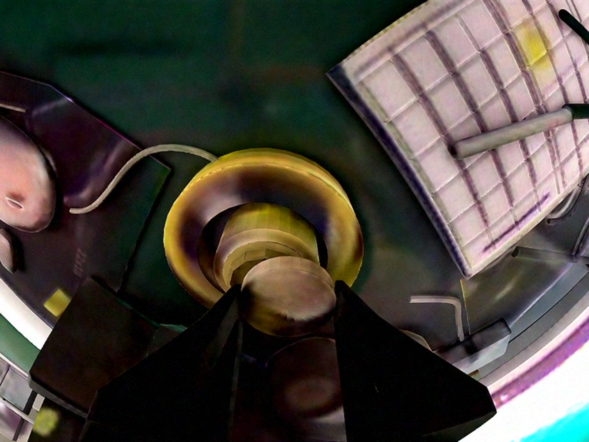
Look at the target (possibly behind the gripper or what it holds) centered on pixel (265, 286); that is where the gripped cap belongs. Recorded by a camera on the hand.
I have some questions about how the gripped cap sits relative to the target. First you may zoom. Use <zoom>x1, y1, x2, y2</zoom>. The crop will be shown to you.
<zoom>200, 180, 400, 380</zoom>
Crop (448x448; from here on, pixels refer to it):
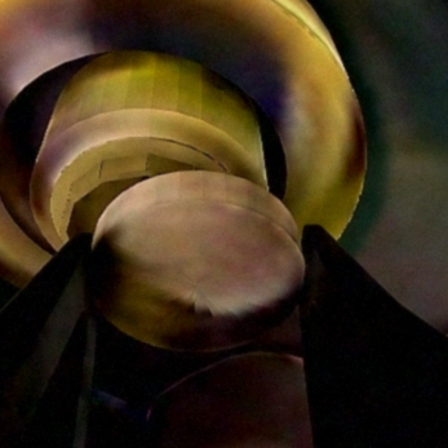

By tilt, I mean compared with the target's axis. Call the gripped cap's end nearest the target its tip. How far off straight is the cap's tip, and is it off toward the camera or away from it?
3°, away from the camera
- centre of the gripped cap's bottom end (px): [196, 254]
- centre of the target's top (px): [146, 237]
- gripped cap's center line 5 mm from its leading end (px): [196, 272]
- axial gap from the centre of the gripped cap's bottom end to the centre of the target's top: 3.9 mm
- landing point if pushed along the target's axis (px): [196, 240]
